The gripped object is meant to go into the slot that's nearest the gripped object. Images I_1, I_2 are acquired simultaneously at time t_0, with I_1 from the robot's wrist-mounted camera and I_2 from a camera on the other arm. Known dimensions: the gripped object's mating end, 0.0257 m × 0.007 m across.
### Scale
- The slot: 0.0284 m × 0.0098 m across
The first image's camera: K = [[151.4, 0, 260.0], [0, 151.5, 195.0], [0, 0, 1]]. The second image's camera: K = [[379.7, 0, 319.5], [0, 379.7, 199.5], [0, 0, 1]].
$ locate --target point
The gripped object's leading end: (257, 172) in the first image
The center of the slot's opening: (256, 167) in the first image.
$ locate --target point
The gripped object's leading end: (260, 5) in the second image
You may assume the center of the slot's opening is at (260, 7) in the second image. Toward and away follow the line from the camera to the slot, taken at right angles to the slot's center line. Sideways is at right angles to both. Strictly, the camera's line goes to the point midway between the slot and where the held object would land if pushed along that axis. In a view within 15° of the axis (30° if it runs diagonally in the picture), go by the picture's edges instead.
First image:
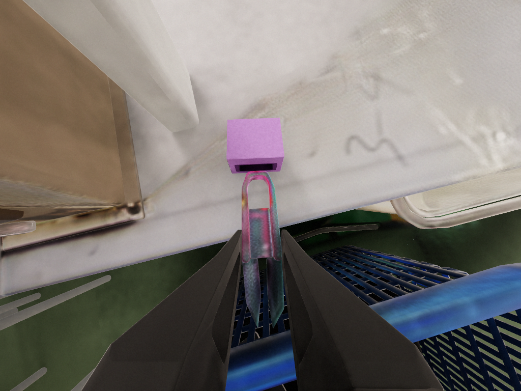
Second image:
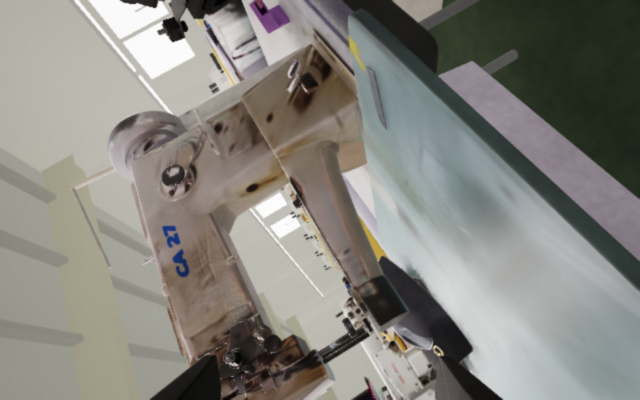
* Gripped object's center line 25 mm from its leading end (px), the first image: (258, 201)
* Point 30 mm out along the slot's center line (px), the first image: (257, 202)
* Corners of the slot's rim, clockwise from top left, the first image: (238, 165), (273, 163), (272, 169), (239, 171)
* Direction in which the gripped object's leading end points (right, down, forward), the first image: [-0.06, -0.94, 0.32]
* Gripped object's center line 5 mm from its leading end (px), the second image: (259, 3)
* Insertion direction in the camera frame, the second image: [0.28, 0.19, 0.94]
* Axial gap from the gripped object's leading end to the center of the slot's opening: 3.8 mm
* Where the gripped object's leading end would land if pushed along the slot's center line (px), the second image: (261, 6)
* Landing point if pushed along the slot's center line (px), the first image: (256, 168)
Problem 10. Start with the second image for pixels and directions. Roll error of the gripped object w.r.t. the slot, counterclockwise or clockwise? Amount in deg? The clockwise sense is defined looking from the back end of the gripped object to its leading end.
2° clockwise
